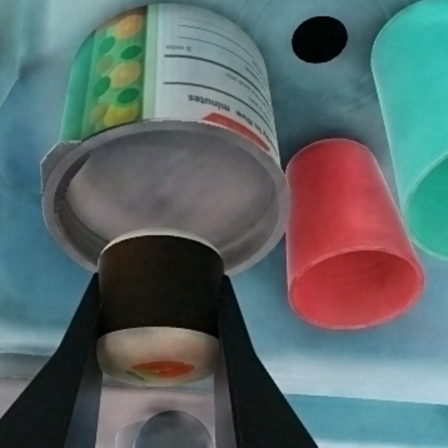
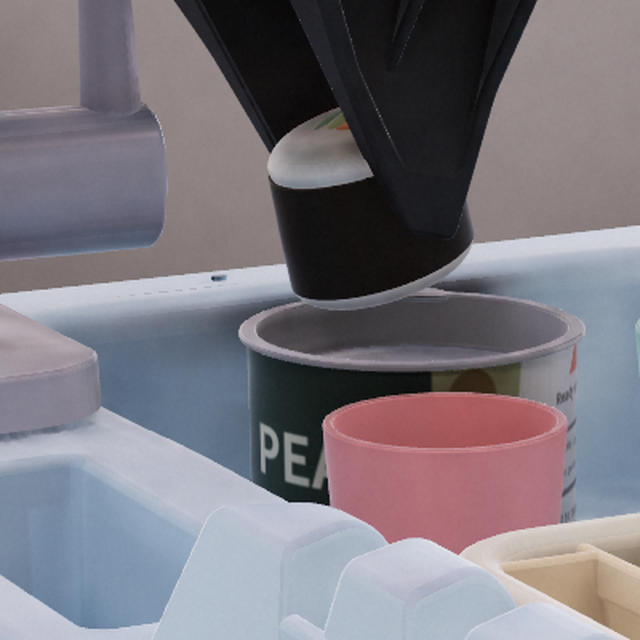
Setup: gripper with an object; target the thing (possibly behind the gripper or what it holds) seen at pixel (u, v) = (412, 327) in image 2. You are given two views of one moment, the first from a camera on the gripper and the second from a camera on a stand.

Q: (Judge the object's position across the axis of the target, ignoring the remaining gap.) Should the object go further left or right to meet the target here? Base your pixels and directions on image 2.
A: right

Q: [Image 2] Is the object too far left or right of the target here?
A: left

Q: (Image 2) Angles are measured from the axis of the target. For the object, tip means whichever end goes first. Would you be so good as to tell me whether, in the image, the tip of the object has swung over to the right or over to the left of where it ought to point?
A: It has swung 12° over to the right.

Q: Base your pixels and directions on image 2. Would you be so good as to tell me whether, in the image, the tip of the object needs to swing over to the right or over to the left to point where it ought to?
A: It needs to swing 12° over to the left.

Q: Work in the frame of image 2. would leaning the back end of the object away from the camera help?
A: yes

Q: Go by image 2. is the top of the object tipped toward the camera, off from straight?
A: yes

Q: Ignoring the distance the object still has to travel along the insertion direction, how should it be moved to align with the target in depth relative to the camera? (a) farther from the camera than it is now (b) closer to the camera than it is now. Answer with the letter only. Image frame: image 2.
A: a
